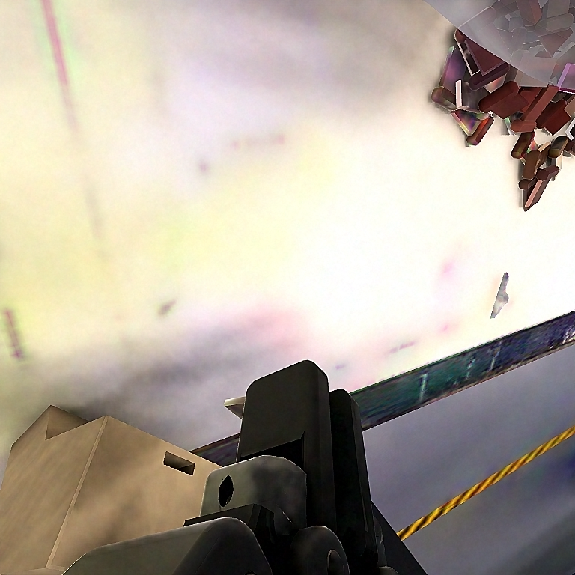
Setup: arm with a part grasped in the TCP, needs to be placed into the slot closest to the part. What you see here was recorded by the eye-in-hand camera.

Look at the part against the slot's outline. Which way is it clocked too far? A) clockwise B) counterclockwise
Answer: A
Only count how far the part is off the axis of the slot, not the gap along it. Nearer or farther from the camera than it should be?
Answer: farther
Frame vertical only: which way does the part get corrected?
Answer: Toward the bottom
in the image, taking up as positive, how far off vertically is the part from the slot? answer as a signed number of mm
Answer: +9.7 mm
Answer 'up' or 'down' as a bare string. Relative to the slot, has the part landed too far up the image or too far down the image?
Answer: up
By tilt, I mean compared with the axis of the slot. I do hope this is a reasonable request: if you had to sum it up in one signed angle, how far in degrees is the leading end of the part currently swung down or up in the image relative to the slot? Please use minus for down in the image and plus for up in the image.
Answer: +8°
